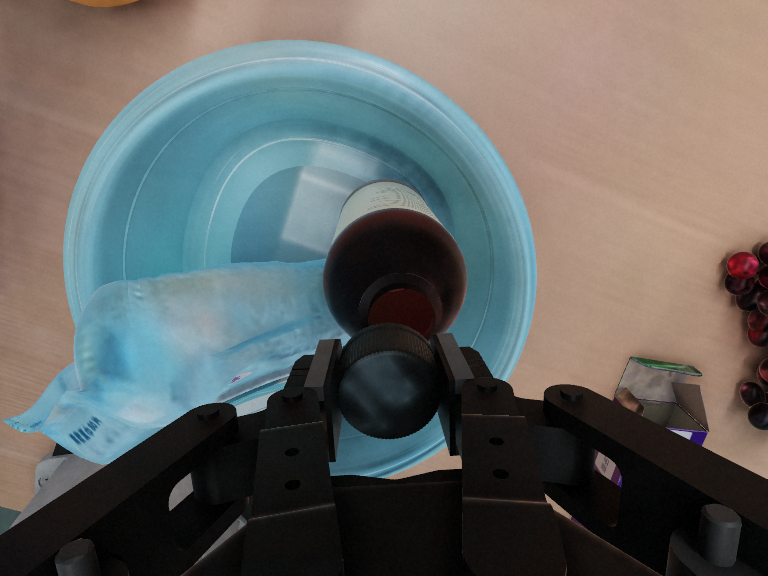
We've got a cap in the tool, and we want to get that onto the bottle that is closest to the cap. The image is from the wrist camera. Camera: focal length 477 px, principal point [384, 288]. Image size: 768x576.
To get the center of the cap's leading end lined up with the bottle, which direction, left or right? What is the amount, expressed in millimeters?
Right, 6.7 mm
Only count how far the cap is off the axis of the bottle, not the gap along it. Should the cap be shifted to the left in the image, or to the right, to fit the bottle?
It should be shifted to the right.
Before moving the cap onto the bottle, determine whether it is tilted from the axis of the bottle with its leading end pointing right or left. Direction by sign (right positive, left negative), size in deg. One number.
0.5
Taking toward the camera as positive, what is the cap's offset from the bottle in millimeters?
-3.7 mm
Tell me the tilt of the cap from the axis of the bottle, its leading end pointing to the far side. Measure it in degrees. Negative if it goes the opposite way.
-0.3
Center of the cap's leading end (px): [387, 367]
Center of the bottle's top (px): [400, 313]
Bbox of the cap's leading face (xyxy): [339, 322, 436, 408]
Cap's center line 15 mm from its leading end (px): [389, 392]
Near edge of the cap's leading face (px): [382, 322]
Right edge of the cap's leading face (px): [435, 361]
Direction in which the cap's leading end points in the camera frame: [-0.02, -0.34, 0.94]
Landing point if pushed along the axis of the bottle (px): [384, 324]
